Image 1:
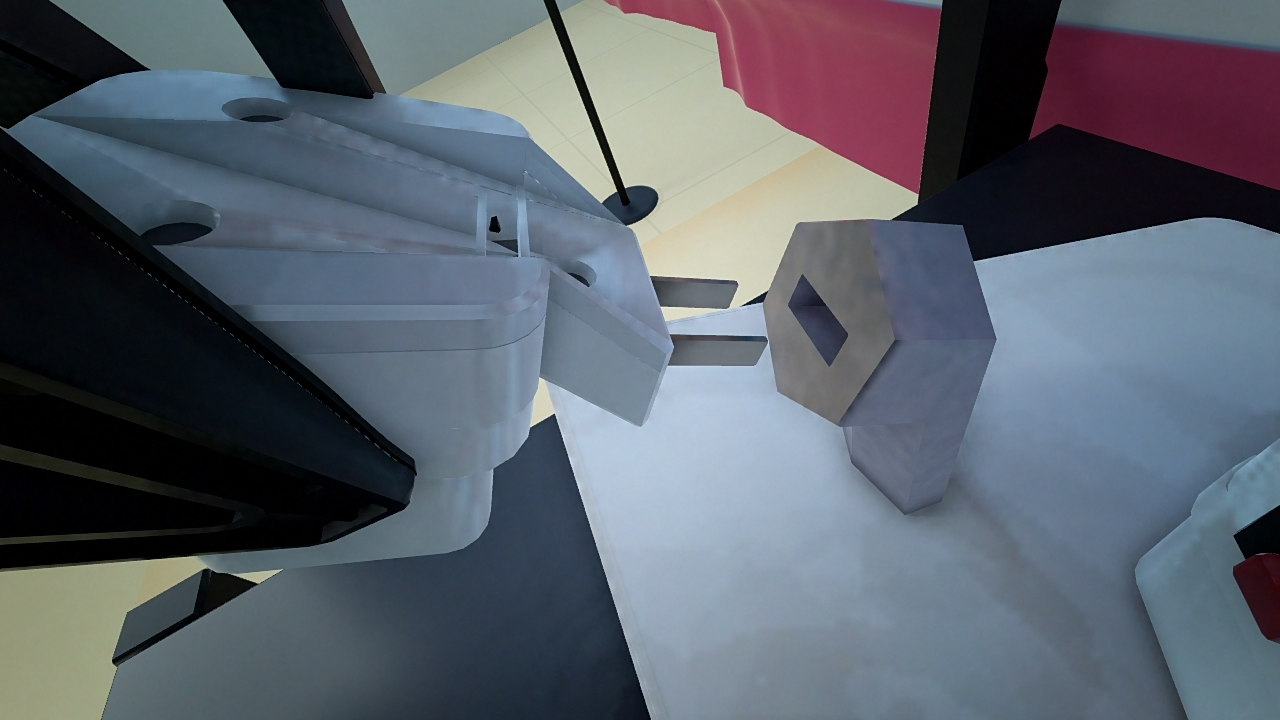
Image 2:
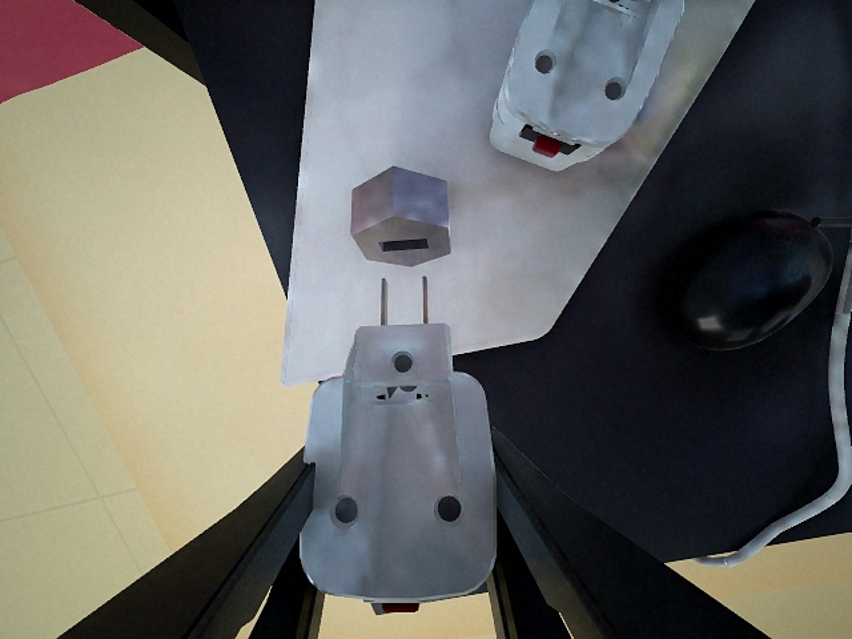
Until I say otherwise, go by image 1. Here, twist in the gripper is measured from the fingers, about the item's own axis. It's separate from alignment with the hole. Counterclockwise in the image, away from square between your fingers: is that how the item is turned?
Yes
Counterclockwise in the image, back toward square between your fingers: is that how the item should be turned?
No
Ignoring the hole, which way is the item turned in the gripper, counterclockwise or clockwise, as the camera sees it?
It's turned counterclockwise in the gripper.
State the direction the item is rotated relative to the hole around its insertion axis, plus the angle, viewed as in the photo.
clockwise, 3°
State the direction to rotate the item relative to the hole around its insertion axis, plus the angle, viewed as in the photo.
counterclockwise, 3°
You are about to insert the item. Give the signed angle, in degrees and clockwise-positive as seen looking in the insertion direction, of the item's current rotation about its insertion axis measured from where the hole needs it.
+3°
